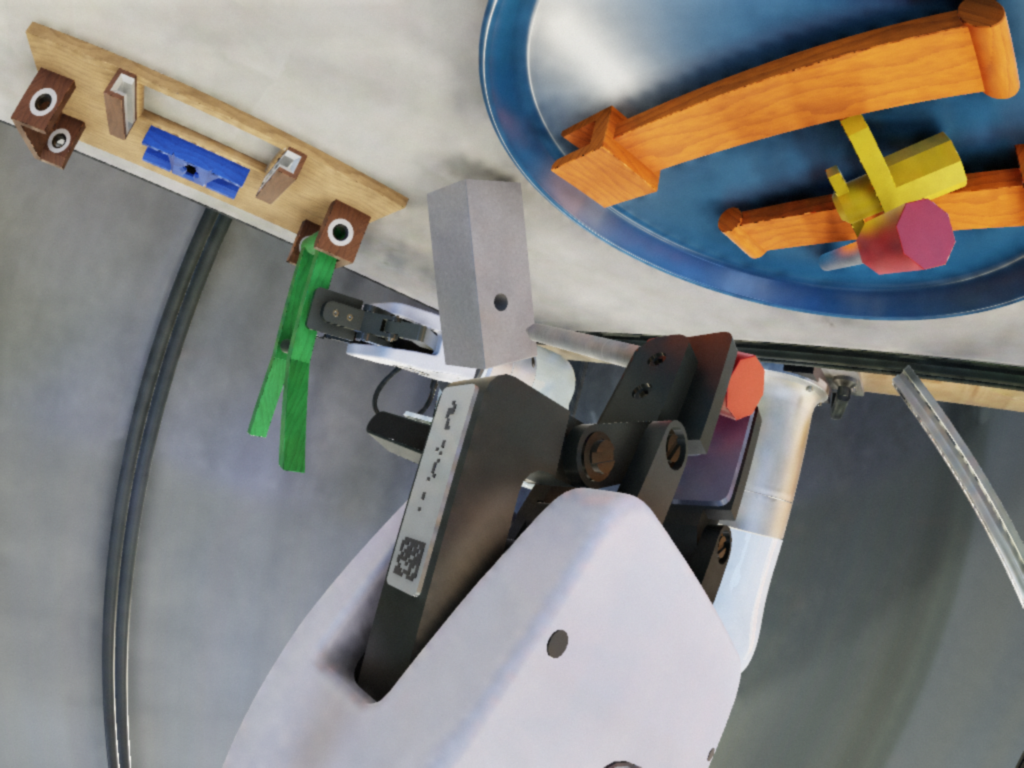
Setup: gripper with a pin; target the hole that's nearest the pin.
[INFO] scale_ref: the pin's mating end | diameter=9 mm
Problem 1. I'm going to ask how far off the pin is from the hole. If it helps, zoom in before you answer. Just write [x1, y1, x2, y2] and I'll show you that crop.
[470, 280, 600, 410]
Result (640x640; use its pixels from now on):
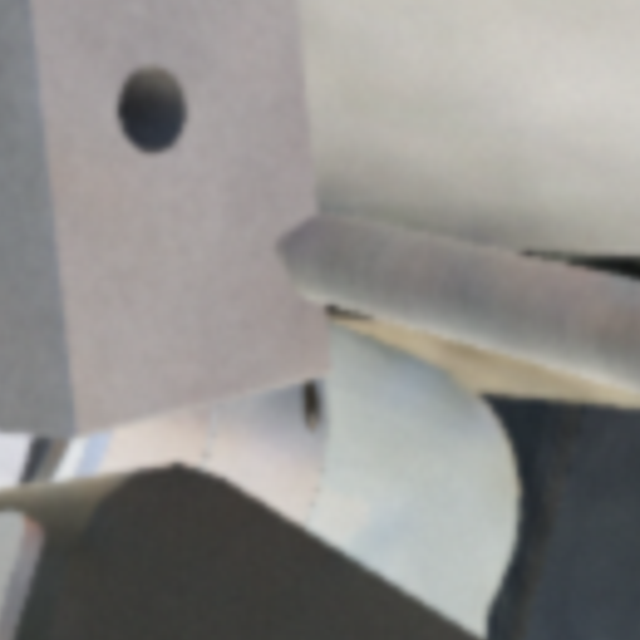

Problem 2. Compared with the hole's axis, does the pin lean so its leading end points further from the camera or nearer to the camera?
further

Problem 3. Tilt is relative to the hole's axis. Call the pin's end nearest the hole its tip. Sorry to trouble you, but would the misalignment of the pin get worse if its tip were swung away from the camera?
Yes

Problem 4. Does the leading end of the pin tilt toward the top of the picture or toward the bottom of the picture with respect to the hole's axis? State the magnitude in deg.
5° up

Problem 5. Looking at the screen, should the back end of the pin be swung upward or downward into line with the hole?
upward

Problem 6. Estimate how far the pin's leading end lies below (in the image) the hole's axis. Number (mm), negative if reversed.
15.0

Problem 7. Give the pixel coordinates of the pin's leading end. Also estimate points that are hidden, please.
(289, 248)

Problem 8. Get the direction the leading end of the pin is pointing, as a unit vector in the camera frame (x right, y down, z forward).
[-0.43, -0.21, 0.88]

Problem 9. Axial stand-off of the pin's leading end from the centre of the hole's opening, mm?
21.7 mm

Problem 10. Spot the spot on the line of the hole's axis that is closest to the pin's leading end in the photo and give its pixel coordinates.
(287, 104)

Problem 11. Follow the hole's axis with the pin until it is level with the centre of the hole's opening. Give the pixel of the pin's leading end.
(154, 244)
